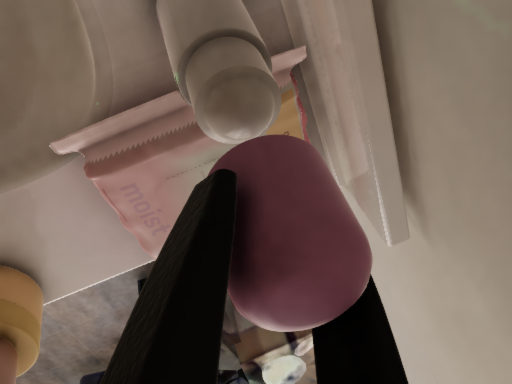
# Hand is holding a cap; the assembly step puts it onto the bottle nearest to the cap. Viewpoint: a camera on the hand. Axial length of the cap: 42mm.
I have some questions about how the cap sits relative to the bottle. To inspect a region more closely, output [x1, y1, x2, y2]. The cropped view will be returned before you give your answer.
[120, 50, 370, 300]
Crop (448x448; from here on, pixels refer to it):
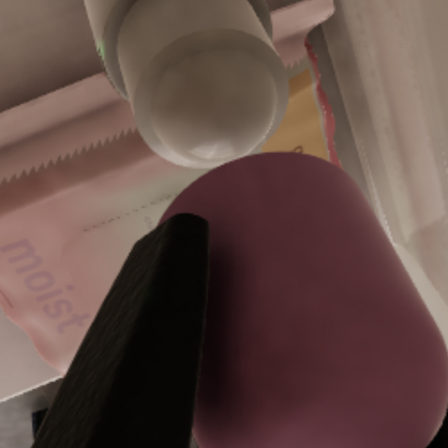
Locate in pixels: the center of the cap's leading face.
[261, 247]
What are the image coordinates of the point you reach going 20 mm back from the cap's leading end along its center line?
[295, 331]
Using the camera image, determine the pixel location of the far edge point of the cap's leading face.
[291, 319]
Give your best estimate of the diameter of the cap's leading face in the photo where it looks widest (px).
228
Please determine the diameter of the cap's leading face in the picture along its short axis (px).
170
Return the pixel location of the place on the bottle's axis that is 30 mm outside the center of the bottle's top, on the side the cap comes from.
[266, 234]
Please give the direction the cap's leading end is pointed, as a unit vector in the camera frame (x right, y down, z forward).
[-0.24, -0.62, 0.75]
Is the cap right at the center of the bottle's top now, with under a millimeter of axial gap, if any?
no
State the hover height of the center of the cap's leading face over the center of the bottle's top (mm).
29
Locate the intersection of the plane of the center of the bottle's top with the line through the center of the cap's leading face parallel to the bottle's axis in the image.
[223, 150]
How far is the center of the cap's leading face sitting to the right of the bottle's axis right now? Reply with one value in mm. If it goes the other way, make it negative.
-2
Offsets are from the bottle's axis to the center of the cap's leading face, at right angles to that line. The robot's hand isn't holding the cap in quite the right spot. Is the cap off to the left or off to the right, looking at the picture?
It's off to the left.
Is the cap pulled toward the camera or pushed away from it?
pushed
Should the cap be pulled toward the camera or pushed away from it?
pulled
